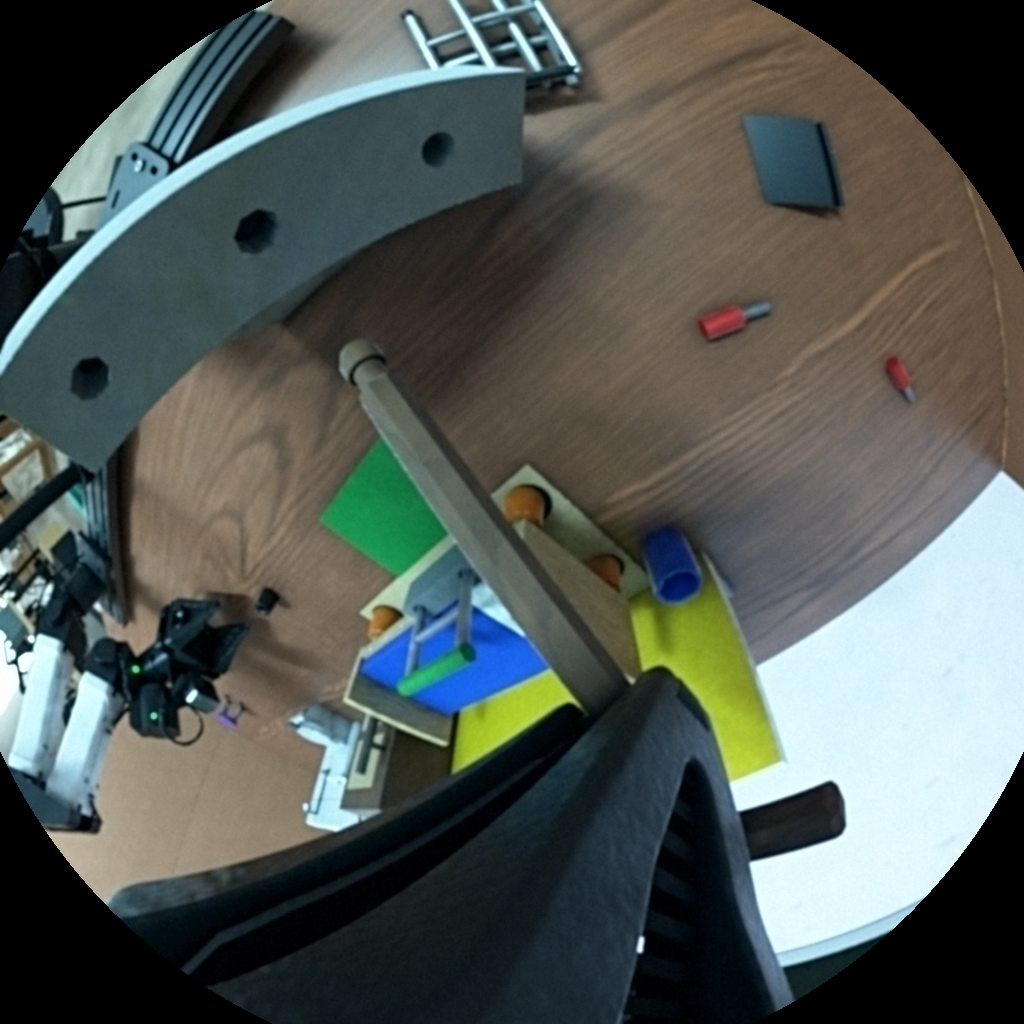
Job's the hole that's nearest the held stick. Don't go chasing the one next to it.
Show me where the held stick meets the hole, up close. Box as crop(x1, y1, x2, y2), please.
crop(150, 170, 460, 480)
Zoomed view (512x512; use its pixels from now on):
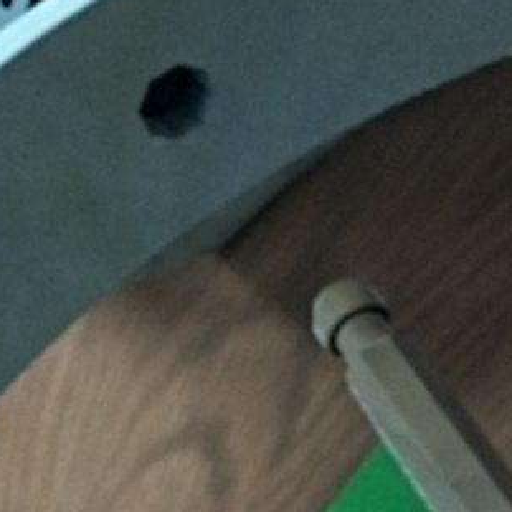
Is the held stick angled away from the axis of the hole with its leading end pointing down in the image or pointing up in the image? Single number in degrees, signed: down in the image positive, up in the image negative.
-6
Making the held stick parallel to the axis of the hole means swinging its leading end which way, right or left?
left
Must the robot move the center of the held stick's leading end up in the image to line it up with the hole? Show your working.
Leading end at (337, 298), hole at (177, 102)
Gap along the axis ≈ 66.2 mm
Pushed straight in, it lands at (178, 136)
Its miss has a component of 29.0 px down in the image
Scale that way ≈ 4.59 px/mm
Offset = 29.0 / 4.59 = 6.3 mm
Answer: yes
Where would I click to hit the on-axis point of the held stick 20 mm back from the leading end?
(422, 422)
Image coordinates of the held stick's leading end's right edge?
(363, 282)
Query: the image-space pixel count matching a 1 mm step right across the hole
5.7
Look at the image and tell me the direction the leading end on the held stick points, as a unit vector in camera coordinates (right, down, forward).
[-0.60, -0.79, 0.14]
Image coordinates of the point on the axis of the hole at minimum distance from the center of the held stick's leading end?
(340, 246)
